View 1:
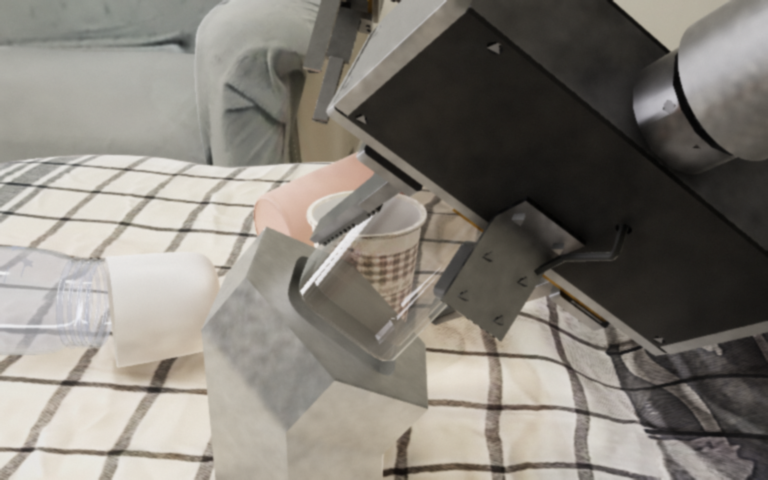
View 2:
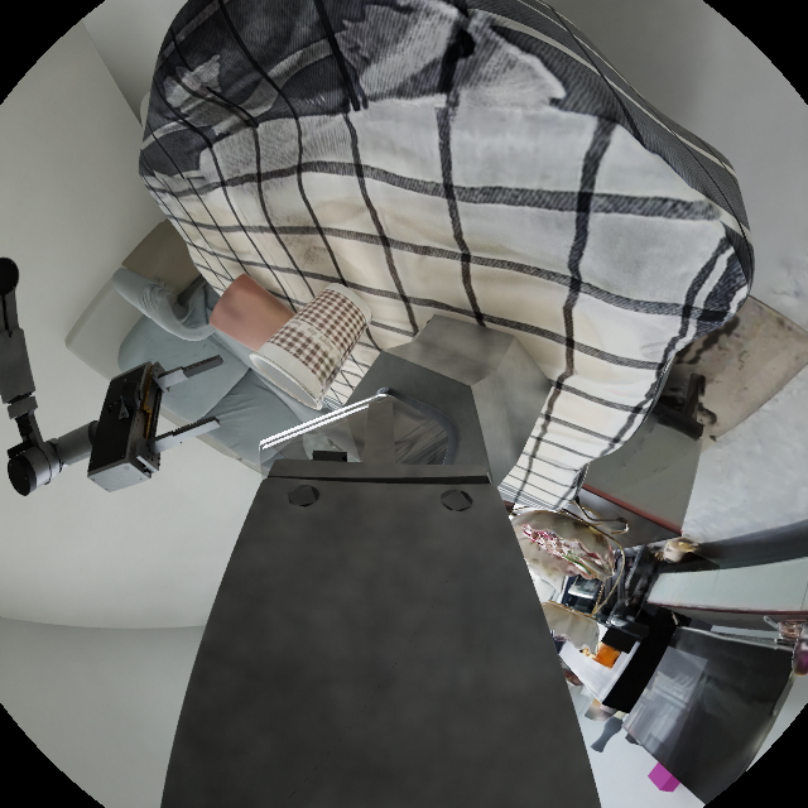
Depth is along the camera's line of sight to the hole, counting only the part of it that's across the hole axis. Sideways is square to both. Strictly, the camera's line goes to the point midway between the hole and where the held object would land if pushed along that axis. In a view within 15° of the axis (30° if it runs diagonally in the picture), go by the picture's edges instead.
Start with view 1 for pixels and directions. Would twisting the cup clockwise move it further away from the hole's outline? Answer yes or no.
Yes
